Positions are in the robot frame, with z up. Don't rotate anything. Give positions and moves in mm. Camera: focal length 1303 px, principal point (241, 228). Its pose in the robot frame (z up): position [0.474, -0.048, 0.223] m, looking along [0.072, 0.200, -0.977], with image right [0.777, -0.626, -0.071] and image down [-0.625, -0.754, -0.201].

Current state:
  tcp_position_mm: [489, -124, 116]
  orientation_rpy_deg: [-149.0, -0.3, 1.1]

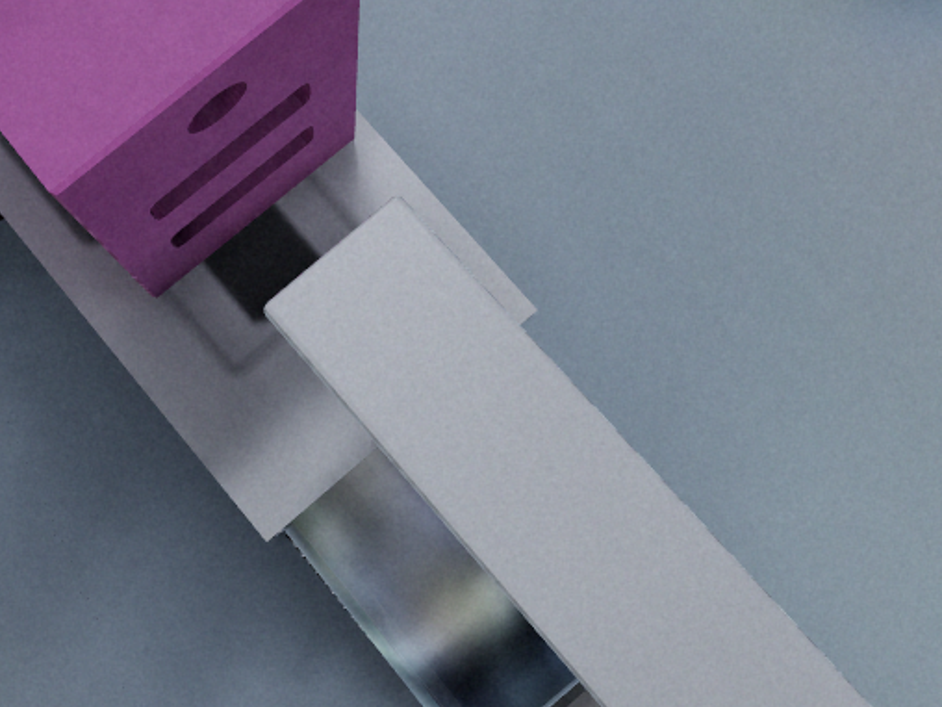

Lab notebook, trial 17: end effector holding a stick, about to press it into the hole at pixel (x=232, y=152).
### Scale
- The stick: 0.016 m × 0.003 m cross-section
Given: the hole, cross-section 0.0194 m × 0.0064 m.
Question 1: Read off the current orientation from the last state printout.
[-149.0, -0.3, 1.1]
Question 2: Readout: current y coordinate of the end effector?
-124
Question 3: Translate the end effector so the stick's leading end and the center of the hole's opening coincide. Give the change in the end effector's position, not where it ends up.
[0, 14, -6]
